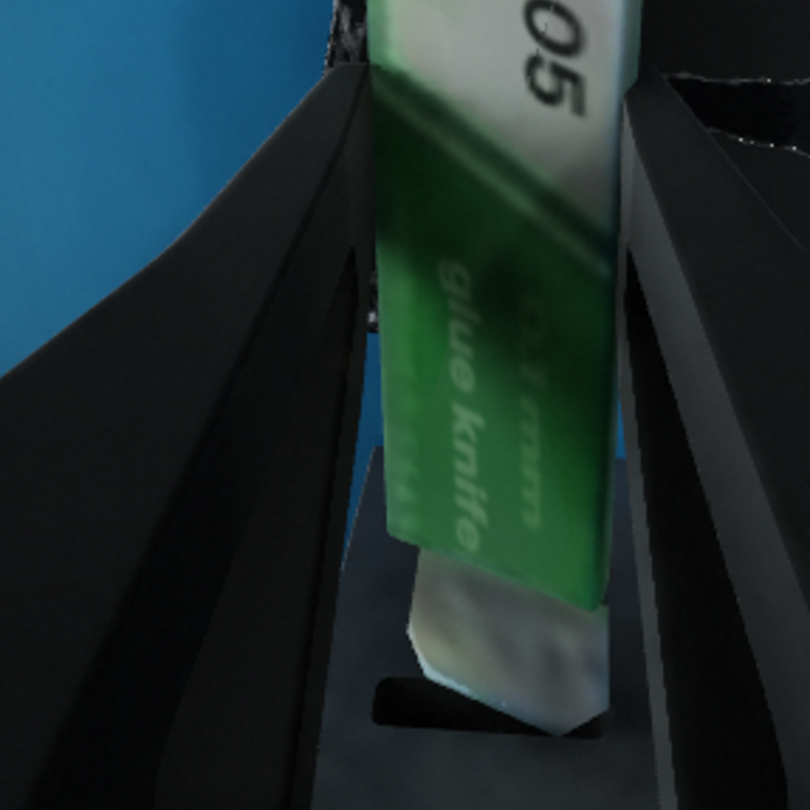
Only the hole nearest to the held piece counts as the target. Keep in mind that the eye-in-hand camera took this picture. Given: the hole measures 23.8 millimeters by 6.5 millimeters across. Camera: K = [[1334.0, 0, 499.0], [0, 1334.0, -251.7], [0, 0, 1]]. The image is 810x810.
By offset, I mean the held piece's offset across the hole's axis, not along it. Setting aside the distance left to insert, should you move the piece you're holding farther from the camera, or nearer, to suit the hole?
Farther
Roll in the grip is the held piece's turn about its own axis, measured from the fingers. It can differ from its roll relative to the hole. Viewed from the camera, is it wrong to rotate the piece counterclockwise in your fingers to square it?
No
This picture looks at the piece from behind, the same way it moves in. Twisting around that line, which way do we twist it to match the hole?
Counterclockwise.
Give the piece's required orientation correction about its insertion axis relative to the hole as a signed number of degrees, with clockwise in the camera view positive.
-16.0°
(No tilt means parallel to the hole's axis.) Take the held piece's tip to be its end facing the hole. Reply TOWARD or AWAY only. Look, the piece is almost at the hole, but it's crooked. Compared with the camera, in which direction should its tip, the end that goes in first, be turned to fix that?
TOWARD
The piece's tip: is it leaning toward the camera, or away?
away
